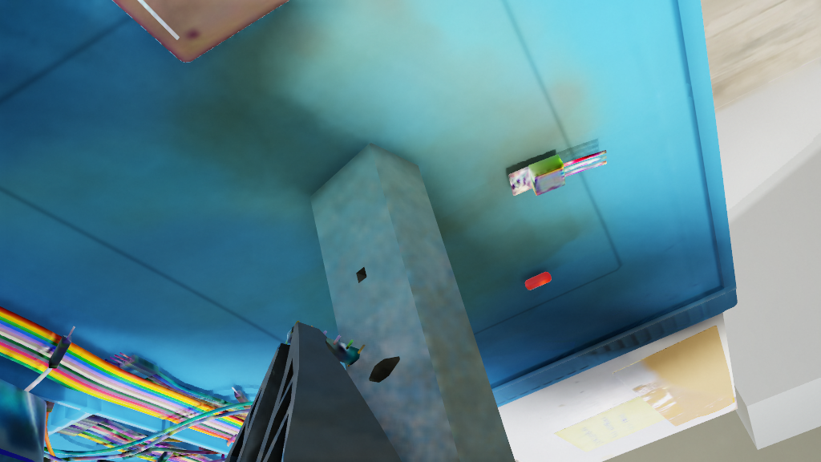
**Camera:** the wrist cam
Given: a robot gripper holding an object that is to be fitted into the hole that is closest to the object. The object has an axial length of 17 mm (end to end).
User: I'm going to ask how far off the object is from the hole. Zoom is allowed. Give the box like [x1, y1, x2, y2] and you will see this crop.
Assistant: [260, 262, 460, 462]
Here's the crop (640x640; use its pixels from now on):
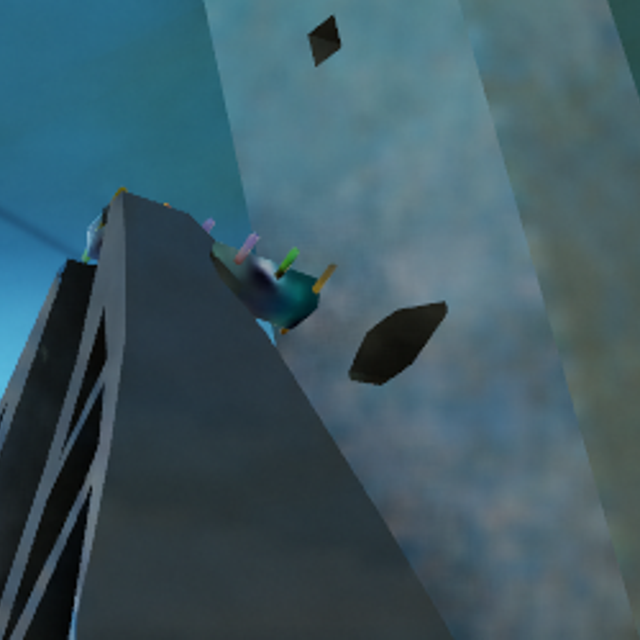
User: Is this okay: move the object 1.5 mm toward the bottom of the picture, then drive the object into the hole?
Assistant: No. Tilt the object's rear end 8° toward the bottom of the picture and 14° toward the viewer, pivoting on its leading end. Then make that move, and push it straight in.
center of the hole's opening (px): x=397, y=342
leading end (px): x=319, y=304
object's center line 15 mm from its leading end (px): x=123, y=231
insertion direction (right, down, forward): [0.68, 0.27, 0.68]
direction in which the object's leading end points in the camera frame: [0.80, 0.39, 0.46]
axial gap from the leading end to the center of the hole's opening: 7.2 mm
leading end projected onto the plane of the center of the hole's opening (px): x=396, y=319
